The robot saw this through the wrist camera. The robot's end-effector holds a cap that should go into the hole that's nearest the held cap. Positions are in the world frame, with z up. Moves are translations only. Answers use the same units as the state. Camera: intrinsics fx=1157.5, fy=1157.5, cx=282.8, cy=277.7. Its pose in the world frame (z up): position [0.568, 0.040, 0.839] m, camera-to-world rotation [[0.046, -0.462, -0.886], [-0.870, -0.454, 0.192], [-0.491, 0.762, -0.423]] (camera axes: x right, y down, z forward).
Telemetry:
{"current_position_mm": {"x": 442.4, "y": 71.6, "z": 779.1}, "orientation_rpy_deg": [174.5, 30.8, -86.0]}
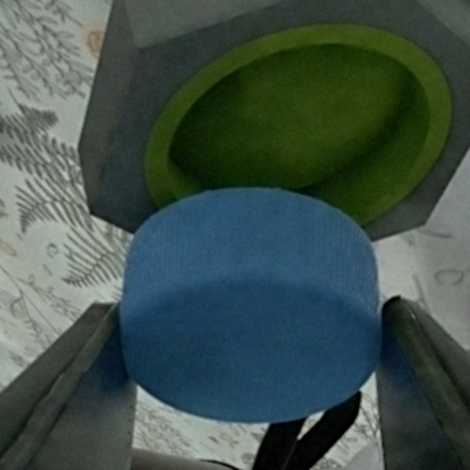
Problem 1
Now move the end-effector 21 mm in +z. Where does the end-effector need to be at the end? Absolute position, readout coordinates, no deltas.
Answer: {"x": 442.4, "y": 71.6, "z": 800.1}
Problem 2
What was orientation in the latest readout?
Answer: [174.5, 30.8, -86.0]
